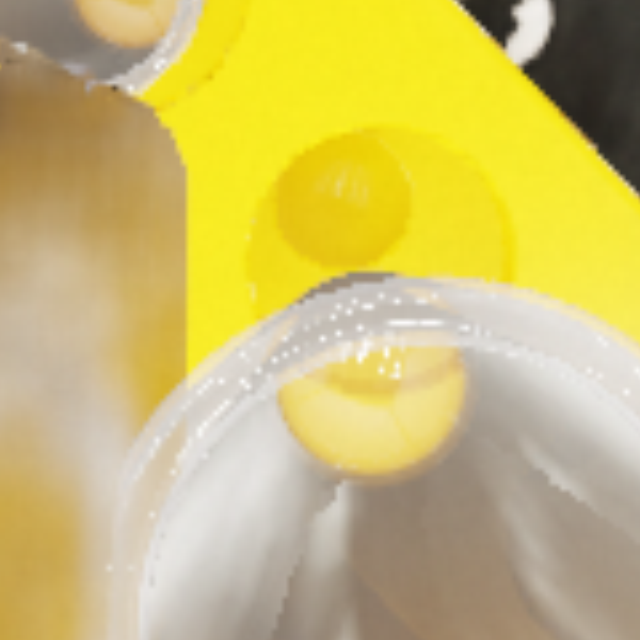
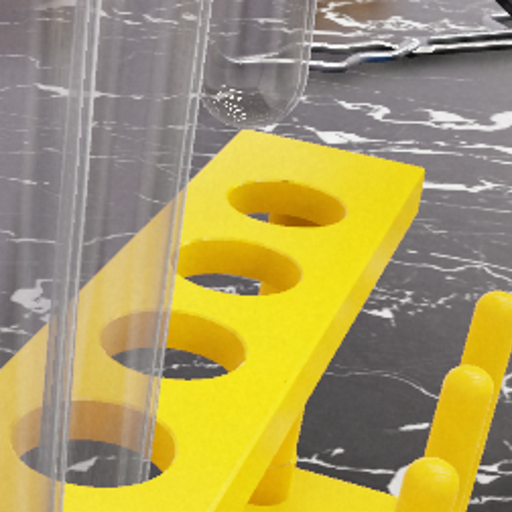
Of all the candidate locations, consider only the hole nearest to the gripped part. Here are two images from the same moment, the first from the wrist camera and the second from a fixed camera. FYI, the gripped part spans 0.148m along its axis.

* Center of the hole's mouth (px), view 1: (380, 261)
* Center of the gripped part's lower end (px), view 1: (369, 375)
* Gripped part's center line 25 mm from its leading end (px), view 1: (373, 390)
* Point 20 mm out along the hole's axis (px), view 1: (394, 283)
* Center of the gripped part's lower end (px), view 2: (245, 124)
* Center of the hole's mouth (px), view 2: (172, 342)
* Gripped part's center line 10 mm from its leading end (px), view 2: (252, 54)
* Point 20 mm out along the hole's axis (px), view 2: (189, 219)
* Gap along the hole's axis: 34.5 mm
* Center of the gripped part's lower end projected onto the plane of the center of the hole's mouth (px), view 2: (211, 346)
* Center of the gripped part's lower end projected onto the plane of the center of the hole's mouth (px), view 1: (349, 324)
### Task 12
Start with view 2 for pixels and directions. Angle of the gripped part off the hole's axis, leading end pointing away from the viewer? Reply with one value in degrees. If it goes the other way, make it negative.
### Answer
5
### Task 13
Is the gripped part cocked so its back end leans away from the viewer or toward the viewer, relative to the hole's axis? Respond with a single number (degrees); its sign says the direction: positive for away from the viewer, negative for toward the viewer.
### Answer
-5
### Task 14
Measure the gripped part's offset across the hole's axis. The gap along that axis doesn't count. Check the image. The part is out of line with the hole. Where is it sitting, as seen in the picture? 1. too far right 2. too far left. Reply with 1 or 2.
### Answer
1
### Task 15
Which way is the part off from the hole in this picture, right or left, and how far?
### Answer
Right, 5.9 mm
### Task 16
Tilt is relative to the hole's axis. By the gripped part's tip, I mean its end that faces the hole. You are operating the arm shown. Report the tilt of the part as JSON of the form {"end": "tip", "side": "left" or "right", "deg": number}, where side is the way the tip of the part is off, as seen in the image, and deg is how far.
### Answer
{"end": "tip", "side": "right", "deg": 3}
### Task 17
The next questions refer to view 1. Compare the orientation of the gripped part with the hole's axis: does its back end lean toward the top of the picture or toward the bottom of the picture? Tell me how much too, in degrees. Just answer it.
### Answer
5 deg up
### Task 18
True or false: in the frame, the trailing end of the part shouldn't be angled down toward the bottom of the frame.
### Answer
False
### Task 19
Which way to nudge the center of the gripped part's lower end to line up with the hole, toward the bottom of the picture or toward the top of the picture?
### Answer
Up
